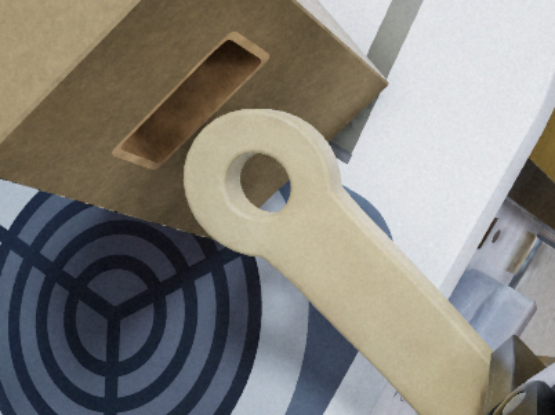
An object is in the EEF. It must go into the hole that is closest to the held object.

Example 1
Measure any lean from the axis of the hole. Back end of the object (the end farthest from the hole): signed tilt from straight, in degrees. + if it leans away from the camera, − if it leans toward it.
21.4°
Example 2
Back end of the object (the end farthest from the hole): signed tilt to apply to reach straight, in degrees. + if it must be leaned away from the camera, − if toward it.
-21.4°
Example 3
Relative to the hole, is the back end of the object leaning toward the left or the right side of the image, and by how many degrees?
Toward the right side, 6.7 degrees
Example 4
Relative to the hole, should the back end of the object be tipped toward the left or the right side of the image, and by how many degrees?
Toward the left side, 6.7 degrees
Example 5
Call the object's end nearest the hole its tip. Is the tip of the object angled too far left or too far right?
Too far left
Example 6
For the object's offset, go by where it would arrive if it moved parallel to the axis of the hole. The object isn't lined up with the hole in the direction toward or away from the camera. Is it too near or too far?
Too near
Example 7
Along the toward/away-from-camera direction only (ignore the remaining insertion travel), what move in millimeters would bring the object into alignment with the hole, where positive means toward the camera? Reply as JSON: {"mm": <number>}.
{"mm": -1.5}
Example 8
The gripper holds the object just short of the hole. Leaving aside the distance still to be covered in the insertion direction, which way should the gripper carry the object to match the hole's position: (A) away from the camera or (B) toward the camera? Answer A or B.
A
